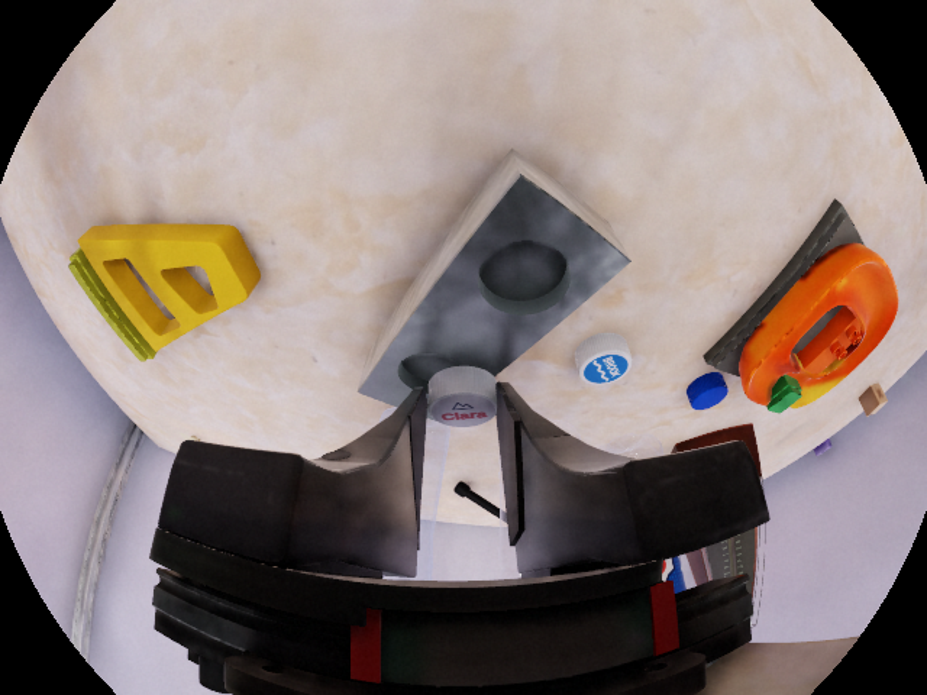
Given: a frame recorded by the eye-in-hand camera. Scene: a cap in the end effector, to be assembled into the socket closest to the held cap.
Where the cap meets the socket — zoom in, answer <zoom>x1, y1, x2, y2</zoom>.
<zoom>350, 280, 550, 480</zoom>
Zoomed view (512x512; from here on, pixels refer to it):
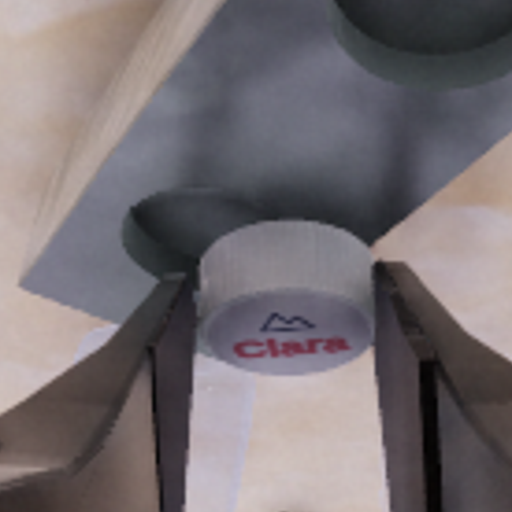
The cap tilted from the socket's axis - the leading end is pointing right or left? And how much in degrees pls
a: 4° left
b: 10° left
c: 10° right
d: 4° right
a
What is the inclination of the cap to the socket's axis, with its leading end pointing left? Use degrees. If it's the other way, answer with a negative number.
4
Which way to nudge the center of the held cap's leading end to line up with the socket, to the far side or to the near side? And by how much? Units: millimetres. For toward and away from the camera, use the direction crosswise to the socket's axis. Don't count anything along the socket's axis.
Near side, 0.9 mm
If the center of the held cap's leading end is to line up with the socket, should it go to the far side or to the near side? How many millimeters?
Near side, 0.9 mm
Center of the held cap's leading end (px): (287, 273)
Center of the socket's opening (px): (208, 244)
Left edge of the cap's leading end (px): (199, 270)
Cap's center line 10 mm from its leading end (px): (289, 322)
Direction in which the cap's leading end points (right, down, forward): [-0.02, -0.75, 0.66]
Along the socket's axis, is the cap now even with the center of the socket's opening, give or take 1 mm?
No
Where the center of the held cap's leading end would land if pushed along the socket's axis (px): (288, 254)
